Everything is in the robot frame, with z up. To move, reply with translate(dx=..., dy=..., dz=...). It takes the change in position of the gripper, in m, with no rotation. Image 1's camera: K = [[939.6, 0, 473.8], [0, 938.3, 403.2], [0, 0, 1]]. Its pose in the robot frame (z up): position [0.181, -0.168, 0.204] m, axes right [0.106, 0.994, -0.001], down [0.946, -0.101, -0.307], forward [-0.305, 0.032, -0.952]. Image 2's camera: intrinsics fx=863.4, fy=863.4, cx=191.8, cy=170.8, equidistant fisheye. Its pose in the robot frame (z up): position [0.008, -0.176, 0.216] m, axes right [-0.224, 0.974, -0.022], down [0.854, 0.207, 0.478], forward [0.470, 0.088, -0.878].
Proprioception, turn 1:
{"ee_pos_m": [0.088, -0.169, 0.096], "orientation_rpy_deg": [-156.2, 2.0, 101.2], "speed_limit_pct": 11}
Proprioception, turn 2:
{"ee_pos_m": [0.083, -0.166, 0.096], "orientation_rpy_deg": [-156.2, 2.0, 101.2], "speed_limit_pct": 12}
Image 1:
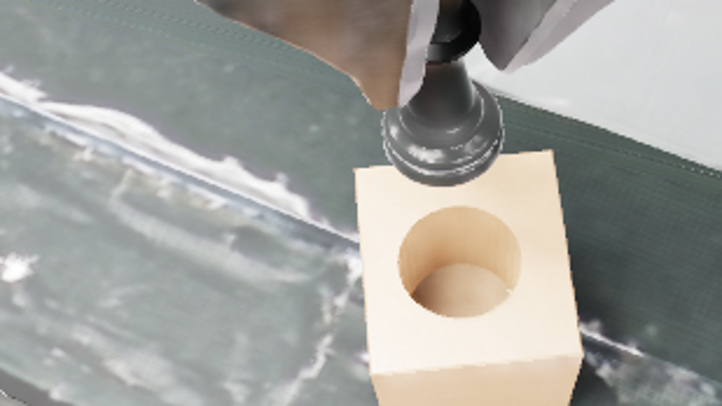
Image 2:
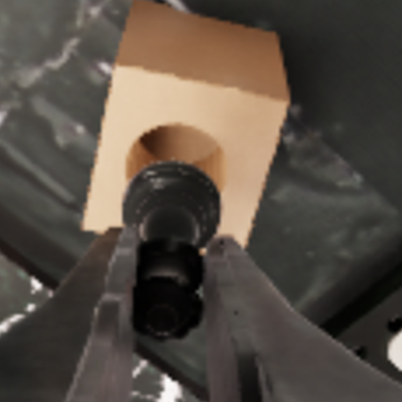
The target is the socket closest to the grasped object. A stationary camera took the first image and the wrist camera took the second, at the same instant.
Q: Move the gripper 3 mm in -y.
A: translate(dx=0.000, dy=-0.003, dz=0.000)
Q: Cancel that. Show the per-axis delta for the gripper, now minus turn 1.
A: [-0.005, 0.003, 0.000]
